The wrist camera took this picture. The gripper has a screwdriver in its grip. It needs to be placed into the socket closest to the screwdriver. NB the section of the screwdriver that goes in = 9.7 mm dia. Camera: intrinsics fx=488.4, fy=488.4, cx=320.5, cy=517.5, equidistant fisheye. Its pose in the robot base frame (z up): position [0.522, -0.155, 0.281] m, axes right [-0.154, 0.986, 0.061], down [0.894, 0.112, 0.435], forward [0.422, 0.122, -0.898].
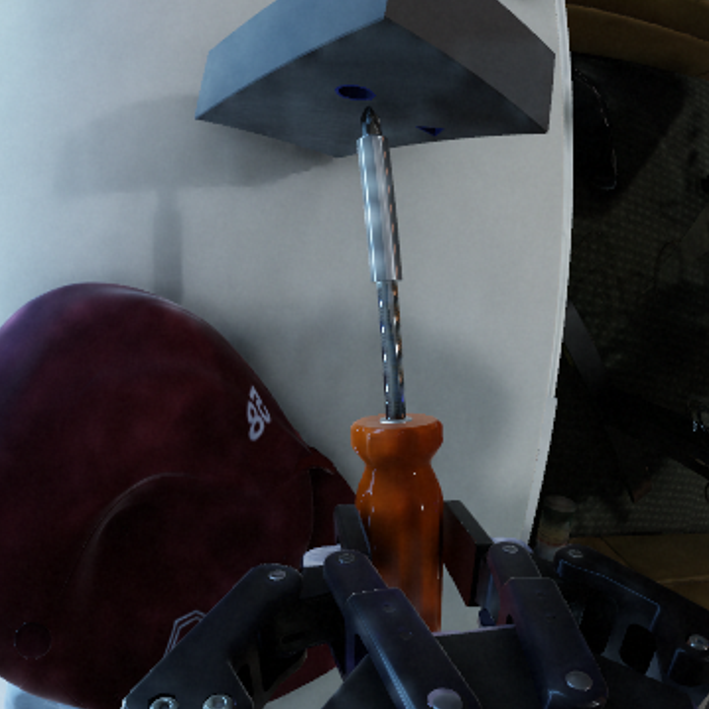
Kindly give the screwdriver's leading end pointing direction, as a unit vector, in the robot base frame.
[-0.97, -0.24, -0.07]
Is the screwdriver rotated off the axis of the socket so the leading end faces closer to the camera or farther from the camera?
farther
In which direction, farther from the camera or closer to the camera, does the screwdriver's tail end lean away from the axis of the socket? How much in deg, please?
closer, 3°
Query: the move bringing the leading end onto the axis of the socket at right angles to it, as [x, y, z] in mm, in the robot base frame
[0.0, -4.8, 1.1]
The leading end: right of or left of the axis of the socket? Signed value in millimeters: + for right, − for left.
5
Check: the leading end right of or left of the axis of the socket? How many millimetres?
right, 5 mm
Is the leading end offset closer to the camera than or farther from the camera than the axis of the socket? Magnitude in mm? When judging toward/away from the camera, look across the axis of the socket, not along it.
farther, 1 mm
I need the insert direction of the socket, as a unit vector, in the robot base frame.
[-1.00, -0.01, 0.00]
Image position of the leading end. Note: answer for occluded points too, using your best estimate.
(368, 106)
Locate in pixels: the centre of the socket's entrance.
(355, 92)
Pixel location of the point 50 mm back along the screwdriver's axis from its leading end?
(384, 250)
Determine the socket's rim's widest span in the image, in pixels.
34 px
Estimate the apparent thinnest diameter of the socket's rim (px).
12 px
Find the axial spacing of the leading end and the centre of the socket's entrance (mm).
4 mm
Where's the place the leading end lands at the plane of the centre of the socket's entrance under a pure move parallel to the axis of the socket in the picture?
(370, 96)
